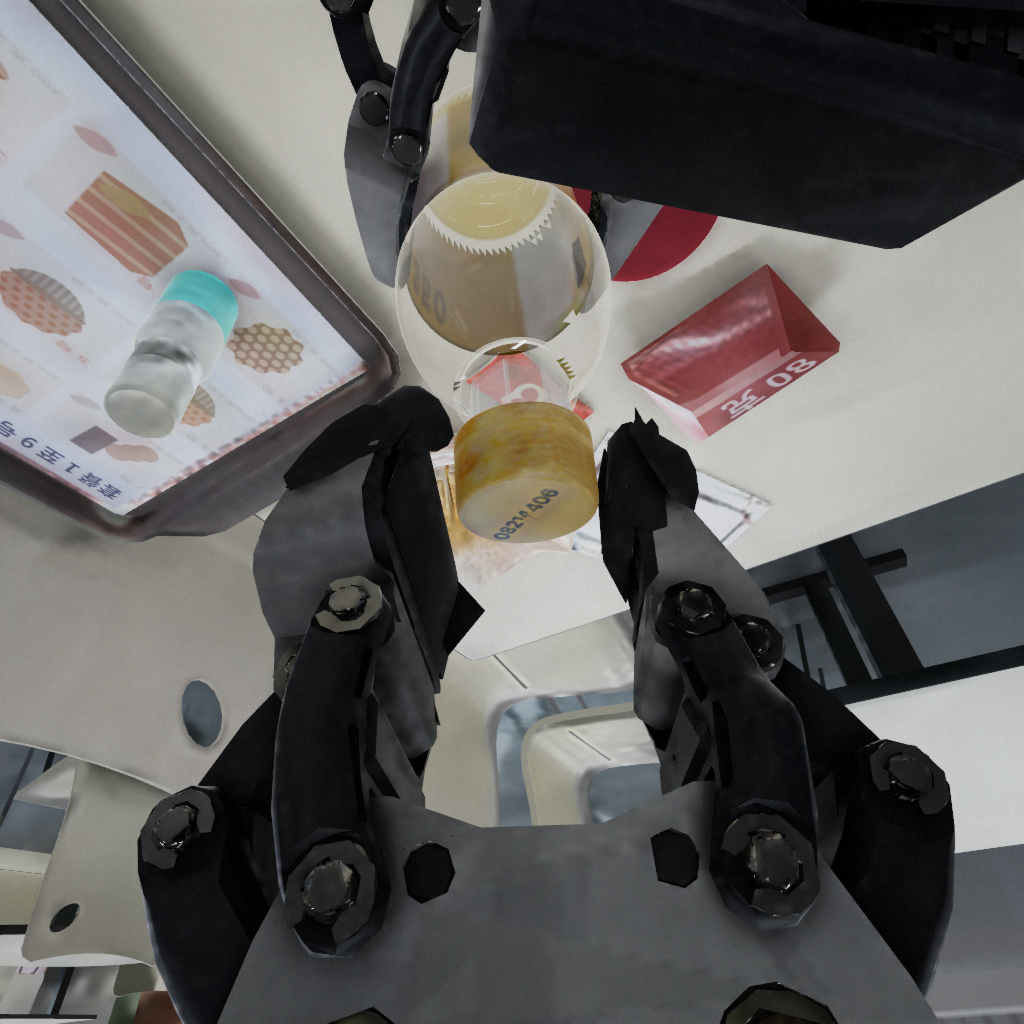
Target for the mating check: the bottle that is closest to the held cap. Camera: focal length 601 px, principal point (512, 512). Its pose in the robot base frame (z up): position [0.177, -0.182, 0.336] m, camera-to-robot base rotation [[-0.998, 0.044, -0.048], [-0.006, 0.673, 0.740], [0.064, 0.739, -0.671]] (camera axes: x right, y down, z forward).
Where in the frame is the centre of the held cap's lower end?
(522, 444)

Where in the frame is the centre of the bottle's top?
(521, 436)

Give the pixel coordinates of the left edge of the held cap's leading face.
(454, 450)

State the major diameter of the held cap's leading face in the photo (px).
138

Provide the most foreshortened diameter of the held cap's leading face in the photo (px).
80

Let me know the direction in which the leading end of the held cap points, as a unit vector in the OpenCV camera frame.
[-0.06, -0.87, 0.48]

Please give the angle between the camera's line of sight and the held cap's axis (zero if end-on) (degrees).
55

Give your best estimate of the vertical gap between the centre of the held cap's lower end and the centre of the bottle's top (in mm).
5.9

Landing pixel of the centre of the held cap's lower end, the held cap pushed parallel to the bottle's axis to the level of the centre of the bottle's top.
(520, 426)

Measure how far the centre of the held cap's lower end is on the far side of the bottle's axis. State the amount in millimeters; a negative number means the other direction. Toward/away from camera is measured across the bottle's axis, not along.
-3.1

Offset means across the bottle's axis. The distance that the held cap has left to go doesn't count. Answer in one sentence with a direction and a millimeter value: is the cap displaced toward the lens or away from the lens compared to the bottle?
It is displaced 3.1 mm toward the lens.

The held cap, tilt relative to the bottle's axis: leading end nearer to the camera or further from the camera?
Nearer

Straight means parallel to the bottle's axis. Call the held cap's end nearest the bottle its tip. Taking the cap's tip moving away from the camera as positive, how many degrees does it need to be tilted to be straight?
13°

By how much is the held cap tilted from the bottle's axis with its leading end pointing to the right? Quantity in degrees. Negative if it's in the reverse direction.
+1

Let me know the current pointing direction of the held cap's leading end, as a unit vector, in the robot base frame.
[0.00, -0.23, -0.97]

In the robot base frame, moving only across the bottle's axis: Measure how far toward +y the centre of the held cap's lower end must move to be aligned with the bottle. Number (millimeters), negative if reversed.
+3.1

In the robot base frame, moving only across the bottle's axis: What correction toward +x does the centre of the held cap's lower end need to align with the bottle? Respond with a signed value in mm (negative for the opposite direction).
-0.4

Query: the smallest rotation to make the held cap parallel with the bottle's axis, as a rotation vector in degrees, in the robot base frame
[13, 0, 0]

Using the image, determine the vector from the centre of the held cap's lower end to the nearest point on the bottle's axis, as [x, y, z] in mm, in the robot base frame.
[-0.4, 3.1, 0.0]
